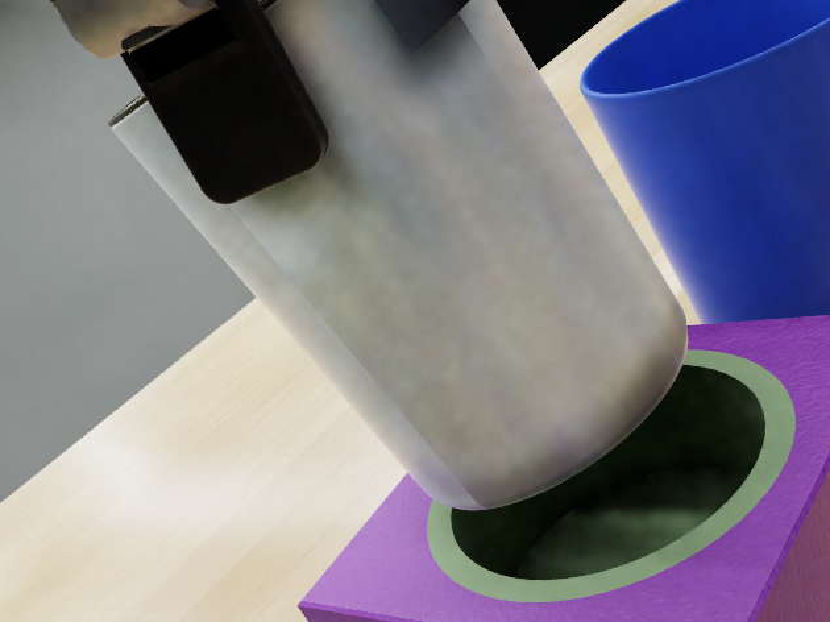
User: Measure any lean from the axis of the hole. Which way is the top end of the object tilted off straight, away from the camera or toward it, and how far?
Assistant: Away from the camera, 3.2 degrees
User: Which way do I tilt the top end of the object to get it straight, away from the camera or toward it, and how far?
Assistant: Toward the camera, 3.2 degrees
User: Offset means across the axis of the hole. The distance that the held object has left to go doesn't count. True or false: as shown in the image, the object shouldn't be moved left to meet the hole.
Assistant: True
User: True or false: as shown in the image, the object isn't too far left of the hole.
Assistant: False
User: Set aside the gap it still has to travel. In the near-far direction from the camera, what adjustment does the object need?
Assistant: Move it nearer the camera.
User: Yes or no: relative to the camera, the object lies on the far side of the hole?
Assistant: Yes
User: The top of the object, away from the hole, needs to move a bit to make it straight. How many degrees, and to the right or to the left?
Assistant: 9.2° to the right
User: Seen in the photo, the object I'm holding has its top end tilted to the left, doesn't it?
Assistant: Yes
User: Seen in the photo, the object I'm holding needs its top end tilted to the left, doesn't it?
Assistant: No
